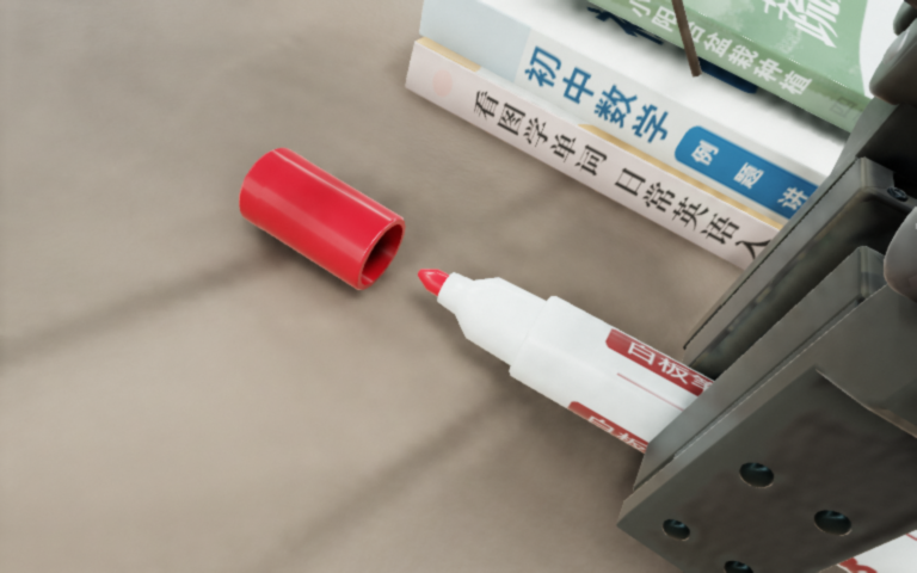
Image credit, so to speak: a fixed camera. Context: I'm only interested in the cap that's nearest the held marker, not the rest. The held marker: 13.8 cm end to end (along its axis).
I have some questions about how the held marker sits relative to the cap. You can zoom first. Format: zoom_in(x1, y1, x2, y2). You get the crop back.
zoom_in(250, 120, 530, 400)
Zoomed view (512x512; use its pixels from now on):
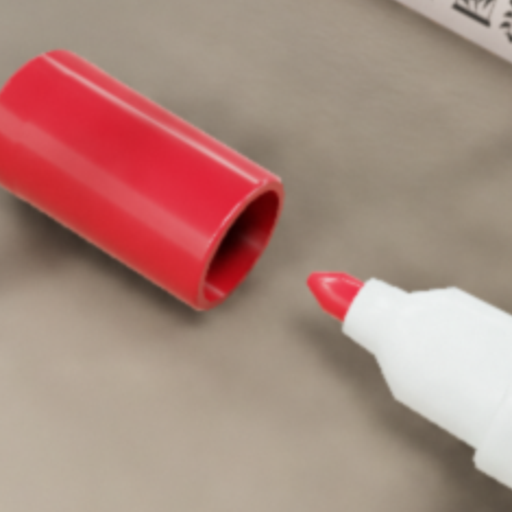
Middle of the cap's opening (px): [242, 246]
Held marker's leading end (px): [310, 278]
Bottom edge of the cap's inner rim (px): [208, 301]
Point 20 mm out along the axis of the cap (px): [398, 343]
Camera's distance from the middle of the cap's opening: 11.5 cm
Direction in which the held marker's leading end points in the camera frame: [-0.85, -0.47, 0.22]
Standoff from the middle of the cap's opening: 8.8 mm
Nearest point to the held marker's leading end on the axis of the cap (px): [309, 288]
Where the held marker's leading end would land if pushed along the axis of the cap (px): [241, 236]
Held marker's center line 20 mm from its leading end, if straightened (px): [474, 379]
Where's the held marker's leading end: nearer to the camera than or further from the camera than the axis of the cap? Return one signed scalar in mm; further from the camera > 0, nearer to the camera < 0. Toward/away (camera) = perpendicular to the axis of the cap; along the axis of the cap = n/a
-2.0
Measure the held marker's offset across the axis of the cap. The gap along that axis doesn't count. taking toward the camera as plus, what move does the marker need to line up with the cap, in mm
-2.0 mm
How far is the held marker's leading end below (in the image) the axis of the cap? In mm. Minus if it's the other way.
-0.9
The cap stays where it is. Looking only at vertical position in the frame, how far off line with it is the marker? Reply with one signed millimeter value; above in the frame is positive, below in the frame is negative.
+0.9 mm
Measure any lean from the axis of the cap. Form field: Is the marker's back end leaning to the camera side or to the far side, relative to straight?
The back end leans 3° to the camera side.
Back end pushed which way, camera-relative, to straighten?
Away from the camera.
